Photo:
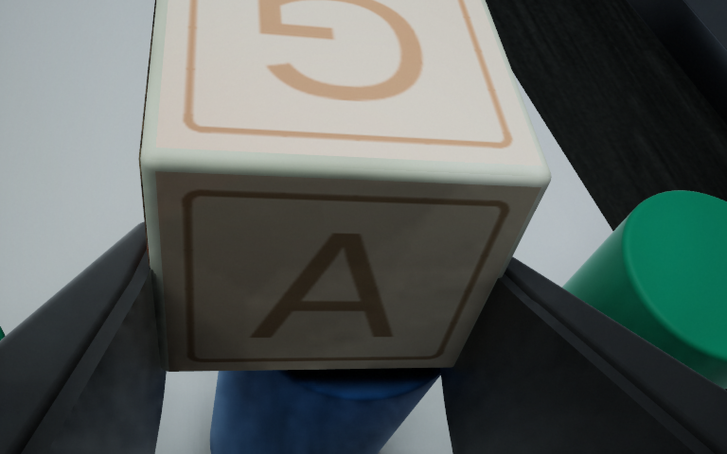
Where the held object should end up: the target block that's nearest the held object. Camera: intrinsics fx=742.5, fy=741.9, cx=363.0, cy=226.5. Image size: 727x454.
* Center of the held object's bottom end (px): [305, 262]
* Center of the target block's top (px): [356, 279]
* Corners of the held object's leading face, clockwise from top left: [169, 166], [415, 175], [459, 372], [156, 378]
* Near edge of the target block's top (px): [318, 390]
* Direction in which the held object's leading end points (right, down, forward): [-0.18, 0.64, 0.75]
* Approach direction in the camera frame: [-0.21, 0.53, 0.82]
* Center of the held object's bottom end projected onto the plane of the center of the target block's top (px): [300, 277]
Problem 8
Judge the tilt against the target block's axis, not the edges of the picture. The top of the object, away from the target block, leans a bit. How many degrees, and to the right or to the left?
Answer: 3° to the left
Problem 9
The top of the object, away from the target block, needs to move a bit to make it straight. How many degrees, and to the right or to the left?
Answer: 3° to the right
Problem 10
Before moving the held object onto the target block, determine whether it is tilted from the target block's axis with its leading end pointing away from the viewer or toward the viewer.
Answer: Toward
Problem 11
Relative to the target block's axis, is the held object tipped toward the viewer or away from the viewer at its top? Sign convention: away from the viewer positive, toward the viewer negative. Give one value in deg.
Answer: 7
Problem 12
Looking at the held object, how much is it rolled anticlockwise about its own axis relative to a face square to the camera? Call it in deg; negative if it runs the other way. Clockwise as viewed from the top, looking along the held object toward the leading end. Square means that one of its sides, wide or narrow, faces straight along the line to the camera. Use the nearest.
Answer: 13
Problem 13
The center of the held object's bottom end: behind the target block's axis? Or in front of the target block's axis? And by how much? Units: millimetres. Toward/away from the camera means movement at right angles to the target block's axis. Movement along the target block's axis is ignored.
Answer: In front, 2.3 mm
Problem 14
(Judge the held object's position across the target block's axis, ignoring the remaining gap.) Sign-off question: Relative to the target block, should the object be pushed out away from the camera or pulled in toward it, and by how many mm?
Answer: Out away from the camera, 2.3 mm
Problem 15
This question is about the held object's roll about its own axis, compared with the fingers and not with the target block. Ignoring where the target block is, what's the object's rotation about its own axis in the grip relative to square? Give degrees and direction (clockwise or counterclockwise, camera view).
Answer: 3° counterclockwise
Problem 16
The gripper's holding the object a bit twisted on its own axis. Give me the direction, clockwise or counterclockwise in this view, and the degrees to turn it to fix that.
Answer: Clockwise, 3°
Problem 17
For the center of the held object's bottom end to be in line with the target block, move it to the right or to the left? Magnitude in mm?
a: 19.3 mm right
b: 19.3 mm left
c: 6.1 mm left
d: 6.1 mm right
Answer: d
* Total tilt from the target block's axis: 7°
